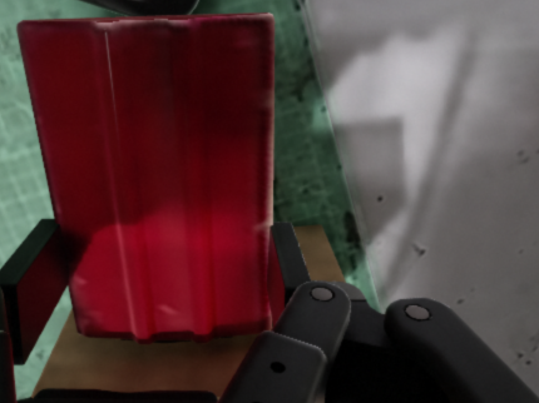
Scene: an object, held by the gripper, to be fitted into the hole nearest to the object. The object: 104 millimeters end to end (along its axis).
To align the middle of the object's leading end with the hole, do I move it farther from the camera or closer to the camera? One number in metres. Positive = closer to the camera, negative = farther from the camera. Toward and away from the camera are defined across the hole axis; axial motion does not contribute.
-0.0061
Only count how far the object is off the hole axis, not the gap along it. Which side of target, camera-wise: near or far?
Near.
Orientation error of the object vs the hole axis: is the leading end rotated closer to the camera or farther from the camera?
farther
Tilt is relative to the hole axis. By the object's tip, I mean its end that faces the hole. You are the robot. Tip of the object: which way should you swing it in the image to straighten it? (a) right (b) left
a
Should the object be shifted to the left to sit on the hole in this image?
No
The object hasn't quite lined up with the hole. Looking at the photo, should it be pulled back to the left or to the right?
It should be pulled back to the right.
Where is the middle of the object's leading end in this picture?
(174, 338)
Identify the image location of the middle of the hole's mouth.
(198, 332)
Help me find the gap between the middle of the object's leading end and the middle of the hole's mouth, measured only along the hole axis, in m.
0.0040 m
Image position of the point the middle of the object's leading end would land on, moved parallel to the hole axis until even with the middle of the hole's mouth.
(175, 349)
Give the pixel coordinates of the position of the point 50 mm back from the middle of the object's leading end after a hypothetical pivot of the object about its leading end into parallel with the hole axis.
(153, 192)
